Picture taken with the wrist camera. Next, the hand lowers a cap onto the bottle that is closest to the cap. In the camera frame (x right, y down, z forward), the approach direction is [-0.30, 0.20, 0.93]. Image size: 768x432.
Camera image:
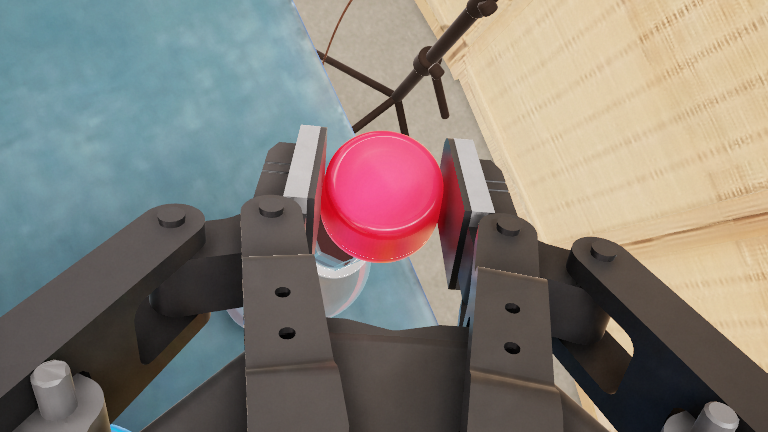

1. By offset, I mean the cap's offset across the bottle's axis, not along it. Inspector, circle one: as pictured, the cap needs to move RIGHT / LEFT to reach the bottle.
Right

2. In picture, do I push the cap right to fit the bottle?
Yes

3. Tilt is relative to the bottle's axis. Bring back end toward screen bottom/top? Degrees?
Toward screen bottom, 10°

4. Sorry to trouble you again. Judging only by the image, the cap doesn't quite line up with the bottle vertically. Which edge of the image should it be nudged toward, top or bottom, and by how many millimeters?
Top, 5.3 mm

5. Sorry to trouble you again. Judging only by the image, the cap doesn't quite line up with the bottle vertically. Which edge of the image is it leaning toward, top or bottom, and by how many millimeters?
Bottom, 5.3 mm

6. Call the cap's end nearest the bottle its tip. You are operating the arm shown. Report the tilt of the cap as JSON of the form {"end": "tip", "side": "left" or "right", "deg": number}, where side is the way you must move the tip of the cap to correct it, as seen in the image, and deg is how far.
{"end": "tip", "side": "left", "deg": 12}

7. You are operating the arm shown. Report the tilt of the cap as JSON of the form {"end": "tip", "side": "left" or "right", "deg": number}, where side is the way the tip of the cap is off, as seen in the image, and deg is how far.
{"end": "tip", "side": "right", "deg": 12}
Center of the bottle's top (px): x=343, y=229
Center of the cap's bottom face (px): x=379, y=207
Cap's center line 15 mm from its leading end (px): x=384, y=184
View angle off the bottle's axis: 17°
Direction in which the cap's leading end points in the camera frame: [-0.09, 0.37, 0.92]
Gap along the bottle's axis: 0.0620 m
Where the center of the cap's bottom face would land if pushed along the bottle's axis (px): x=329, y=243
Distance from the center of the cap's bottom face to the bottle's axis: 0.0075 m
